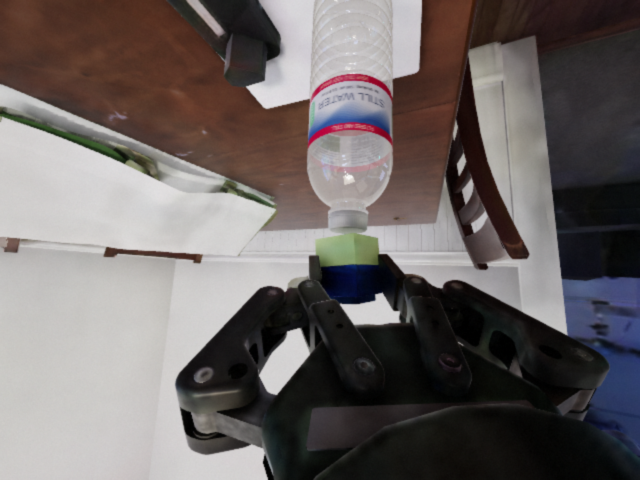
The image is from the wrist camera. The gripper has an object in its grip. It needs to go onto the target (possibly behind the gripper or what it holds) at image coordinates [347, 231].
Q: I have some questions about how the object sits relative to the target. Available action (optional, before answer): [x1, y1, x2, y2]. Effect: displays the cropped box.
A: [290, 220, 430, 360]
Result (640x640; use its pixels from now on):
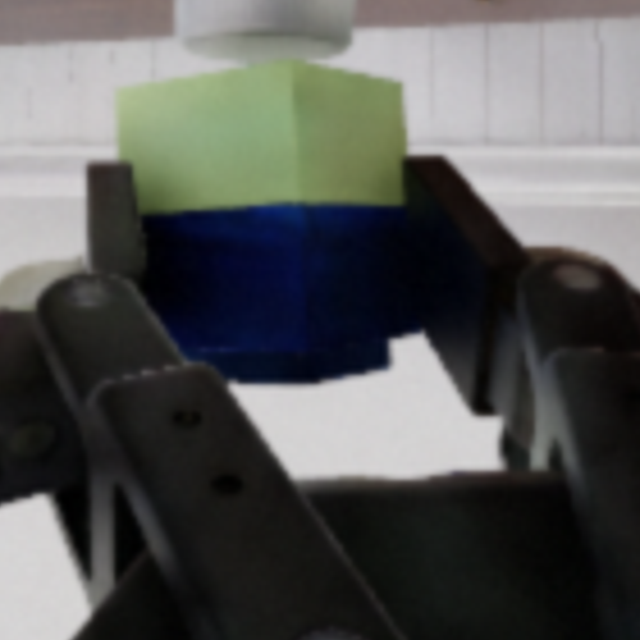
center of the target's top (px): (263, 50)
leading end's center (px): (260, 84)
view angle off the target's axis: 79 degrees
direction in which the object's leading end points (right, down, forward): [-0.04, -0.99, 0.15]
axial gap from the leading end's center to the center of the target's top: 6.2 mm
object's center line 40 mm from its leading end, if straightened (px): (254, 352)
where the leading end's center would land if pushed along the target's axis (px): (261, 44)

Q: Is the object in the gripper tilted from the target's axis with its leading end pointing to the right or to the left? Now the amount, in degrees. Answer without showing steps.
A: left, 4 degrees

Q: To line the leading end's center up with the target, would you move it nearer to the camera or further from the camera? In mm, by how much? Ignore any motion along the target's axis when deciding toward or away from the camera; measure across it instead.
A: Unclear from this view: probably between 4.0 mm nearer and 12.0 mm further. A closer look or another angle would help.

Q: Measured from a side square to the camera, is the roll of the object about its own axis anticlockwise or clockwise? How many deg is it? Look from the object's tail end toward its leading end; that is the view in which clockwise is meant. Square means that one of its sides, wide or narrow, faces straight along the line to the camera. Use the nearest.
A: anticlockwise, 34 degrees

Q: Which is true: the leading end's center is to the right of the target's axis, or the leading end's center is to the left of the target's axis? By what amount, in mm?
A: left, 0.4 mm
